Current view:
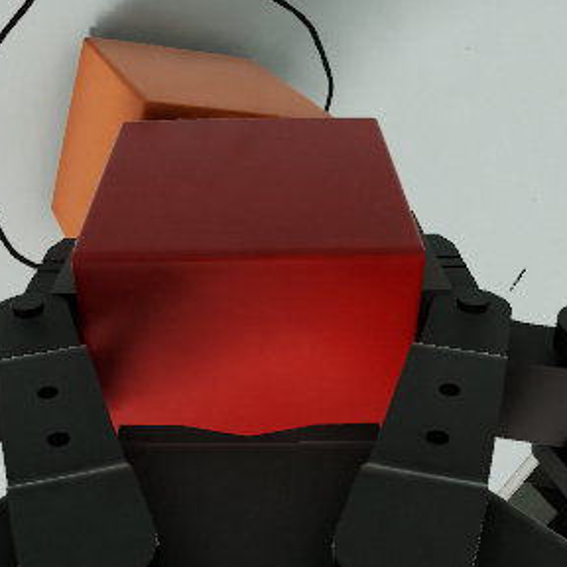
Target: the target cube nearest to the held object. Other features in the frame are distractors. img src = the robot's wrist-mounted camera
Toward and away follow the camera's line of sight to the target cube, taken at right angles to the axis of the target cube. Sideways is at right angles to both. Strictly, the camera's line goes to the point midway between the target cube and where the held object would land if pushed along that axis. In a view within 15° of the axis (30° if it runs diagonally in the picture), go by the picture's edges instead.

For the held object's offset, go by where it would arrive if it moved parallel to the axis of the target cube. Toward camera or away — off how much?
4 mm toward the camera.

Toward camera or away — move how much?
4 mm away from the camera.

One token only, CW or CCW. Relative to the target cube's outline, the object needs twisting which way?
CW

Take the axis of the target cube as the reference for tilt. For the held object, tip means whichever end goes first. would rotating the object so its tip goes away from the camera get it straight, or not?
no

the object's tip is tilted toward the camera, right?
no

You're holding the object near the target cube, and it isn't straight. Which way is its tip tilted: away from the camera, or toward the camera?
away

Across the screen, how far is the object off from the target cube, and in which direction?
3 mm to the right

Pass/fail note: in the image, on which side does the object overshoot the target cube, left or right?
Right

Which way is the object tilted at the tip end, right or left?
Right
